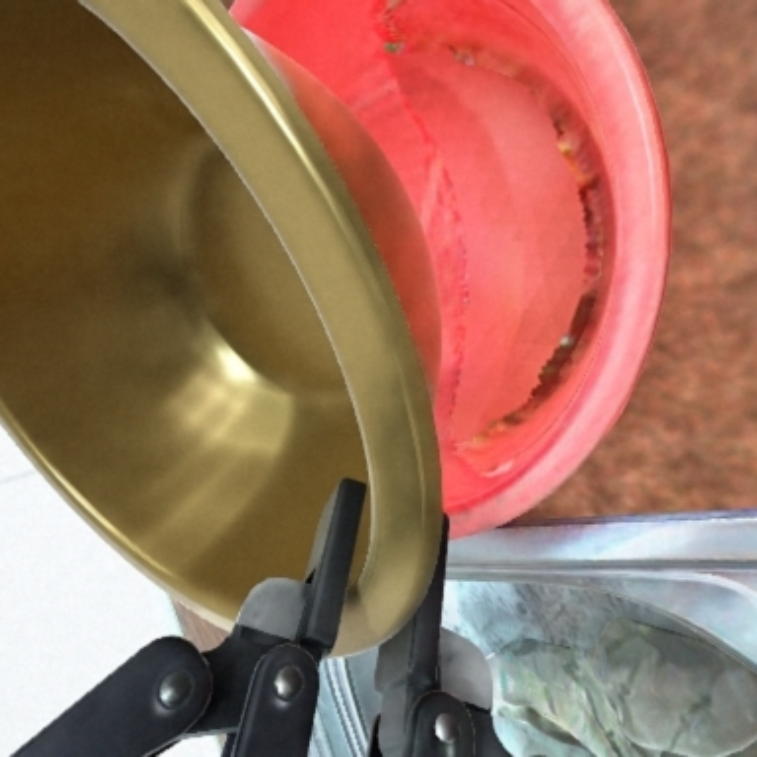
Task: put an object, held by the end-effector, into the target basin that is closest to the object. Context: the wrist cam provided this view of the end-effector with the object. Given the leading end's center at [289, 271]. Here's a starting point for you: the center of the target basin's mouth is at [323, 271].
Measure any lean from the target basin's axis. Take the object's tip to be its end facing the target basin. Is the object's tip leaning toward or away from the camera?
It's leaning away from the camera.
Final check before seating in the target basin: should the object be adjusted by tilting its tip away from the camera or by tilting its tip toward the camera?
It should be adjusted by tilting its tip 5° toward the camera.
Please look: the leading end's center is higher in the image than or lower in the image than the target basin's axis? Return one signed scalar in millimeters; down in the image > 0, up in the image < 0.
-1.1
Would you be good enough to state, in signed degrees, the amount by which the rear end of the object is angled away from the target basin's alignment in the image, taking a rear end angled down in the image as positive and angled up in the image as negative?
+16°
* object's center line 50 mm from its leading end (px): [190, 324]
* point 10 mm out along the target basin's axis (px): [306, 272]
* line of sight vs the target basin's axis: 43°
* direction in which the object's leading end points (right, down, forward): [0.54, -0.49, 0.69]
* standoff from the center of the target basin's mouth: 18.1 mm
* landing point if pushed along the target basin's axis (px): [321, 268]
